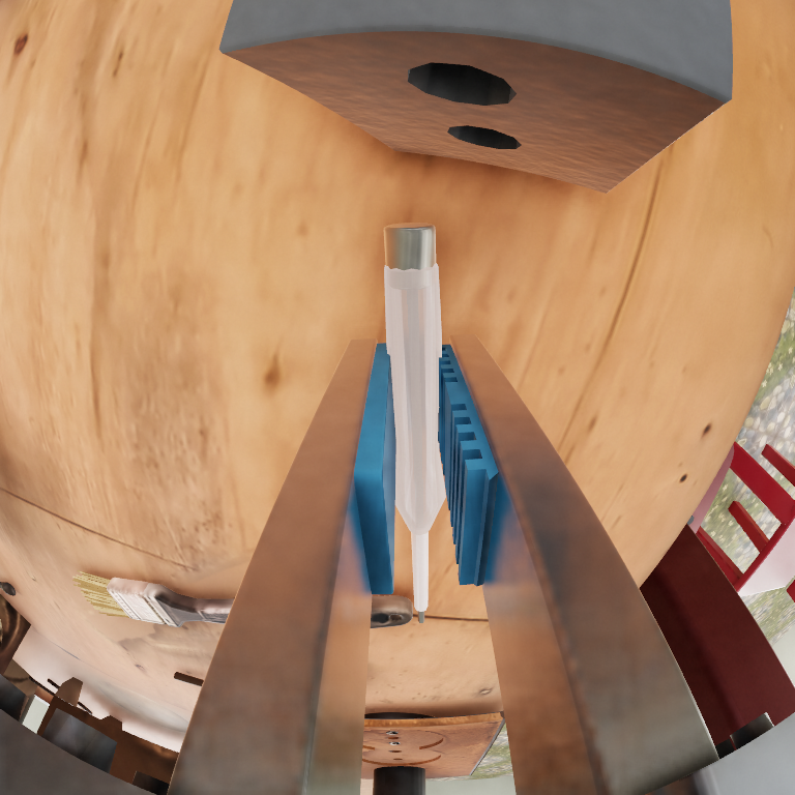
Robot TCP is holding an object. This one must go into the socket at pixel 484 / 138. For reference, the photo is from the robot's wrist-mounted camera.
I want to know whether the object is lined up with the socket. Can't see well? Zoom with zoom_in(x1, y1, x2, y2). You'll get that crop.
zoom_in(280, 30, 700, 450)
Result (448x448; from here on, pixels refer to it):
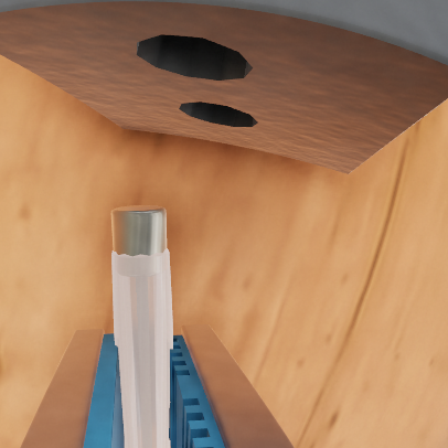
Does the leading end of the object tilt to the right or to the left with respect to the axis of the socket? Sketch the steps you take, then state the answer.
Leading end at (138, 207)
30 mm back along its center line: (144, 368)
If it were straight, that would be at (108, 375)
The difference has a component of 33.7 px to the right
At about 5.4 px/mm, that's 33.7 / 5.4 = 6.2 mm
Its tail end leans asin(6.2 / 30) = 12° that way, so its leading end points to the left
So: left
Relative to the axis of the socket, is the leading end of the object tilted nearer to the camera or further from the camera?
nearer
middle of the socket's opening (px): (218, 115)
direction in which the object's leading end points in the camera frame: [-0.05, -0.85, -0.52]
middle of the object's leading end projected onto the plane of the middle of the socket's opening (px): (158, 101)
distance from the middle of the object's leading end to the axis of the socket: 10.0 mm
